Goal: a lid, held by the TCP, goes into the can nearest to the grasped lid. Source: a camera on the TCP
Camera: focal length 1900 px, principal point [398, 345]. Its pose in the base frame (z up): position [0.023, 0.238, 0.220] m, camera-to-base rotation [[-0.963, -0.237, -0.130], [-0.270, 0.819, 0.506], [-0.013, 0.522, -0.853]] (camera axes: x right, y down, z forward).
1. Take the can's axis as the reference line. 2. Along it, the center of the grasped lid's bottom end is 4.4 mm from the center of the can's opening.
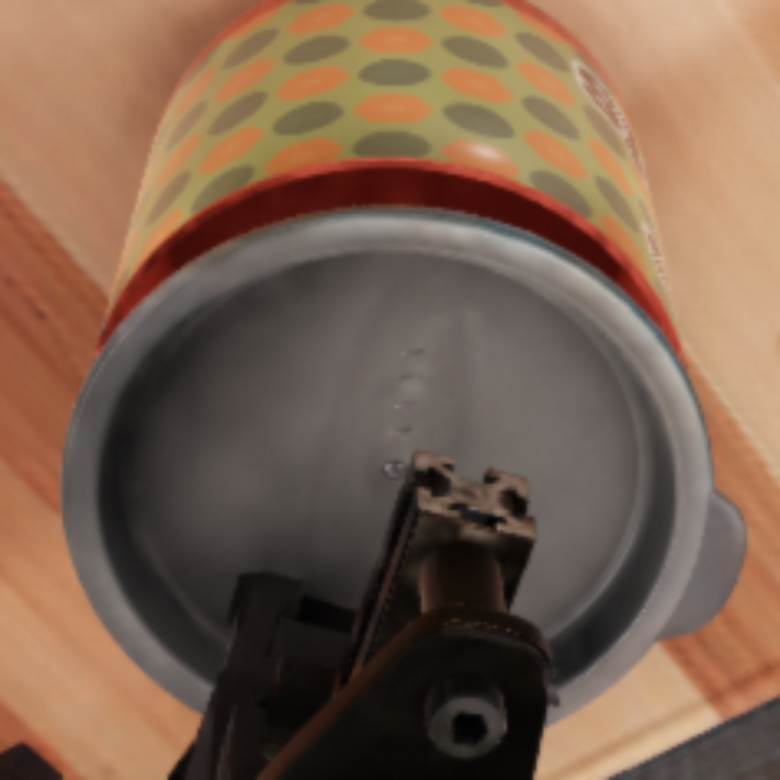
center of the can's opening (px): [389, 430]
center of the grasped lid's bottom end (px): [387, 476]
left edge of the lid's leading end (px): [119, 471]
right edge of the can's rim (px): [682, 439]
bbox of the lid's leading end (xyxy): [119, 234, 652, 688]
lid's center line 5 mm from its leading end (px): [387, 502]
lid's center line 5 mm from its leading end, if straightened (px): [386, 504]
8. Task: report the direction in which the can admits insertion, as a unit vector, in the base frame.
[0.00, 0.00, -1.00]
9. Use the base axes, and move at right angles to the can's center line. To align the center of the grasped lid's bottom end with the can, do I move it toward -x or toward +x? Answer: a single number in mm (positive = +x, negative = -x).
1
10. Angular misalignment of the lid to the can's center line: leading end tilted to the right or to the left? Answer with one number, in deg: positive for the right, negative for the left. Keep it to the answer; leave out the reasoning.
-1
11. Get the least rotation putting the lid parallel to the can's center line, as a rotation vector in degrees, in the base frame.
[-4, 1, 0]
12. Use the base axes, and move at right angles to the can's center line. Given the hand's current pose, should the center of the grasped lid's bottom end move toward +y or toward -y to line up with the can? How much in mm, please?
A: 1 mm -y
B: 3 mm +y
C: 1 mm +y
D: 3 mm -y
D
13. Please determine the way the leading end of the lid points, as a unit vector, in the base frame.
[0.01, 0.06, -1.00]
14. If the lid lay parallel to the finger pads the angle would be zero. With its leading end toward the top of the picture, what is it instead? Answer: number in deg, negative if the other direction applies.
4
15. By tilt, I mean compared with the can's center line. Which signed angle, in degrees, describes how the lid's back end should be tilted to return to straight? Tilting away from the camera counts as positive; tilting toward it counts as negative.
+3°
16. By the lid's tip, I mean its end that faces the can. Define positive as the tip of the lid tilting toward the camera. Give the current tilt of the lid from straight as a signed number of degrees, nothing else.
-3
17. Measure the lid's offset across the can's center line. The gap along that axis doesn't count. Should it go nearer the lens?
Yes
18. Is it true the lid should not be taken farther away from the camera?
Yes
